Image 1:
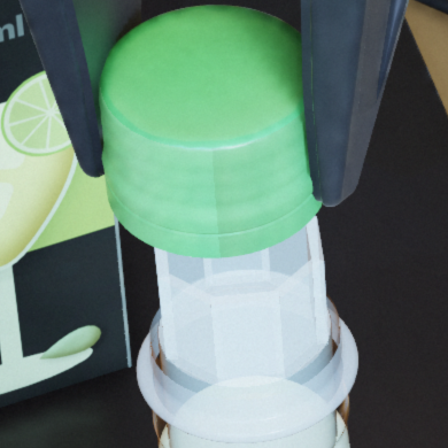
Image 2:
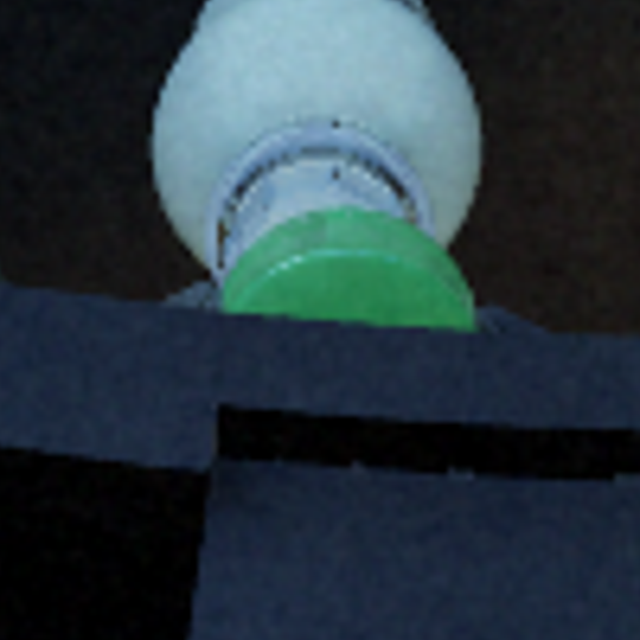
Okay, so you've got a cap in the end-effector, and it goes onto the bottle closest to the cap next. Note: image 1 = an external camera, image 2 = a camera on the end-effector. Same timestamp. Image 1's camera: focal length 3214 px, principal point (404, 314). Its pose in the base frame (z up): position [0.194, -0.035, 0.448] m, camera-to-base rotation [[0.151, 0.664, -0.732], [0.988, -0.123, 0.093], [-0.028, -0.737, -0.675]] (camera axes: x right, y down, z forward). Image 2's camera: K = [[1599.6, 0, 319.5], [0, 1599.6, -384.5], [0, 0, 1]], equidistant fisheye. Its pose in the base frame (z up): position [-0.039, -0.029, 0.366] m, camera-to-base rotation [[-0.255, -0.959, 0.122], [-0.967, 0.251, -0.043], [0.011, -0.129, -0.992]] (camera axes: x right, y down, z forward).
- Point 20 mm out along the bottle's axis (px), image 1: (226, 111)
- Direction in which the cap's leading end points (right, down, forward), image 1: [0.02, 0.70, 0.71]

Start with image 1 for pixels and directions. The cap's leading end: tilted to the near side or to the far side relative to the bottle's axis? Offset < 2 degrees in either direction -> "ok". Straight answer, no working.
Far side

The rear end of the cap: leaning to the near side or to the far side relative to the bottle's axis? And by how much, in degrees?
Near side, 3 degrees

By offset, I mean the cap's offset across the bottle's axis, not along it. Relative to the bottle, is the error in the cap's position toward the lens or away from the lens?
Away from the lens

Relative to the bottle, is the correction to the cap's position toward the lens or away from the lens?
Toward the lens
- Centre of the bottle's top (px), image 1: (237, 246)
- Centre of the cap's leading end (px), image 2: (345, 329)
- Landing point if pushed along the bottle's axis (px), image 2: (343, 308)
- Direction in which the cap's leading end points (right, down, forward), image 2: [0.01, 0.18, 0.98]
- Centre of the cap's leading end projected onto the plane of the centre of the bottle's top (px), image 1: (222, 227)
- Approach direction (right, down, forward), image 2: [-0.01, 0.13, 0.99]
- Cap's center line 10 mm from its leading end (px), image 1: (212, 116)
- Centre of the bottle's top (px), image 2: (321, 280)
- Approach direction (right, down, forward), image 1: [0.03, 0.74, 0.68]
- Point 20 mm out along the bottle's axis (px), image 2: (323, 340)
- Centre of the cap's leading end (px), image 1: (217, 181)
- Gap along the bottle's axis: 7.0 mm
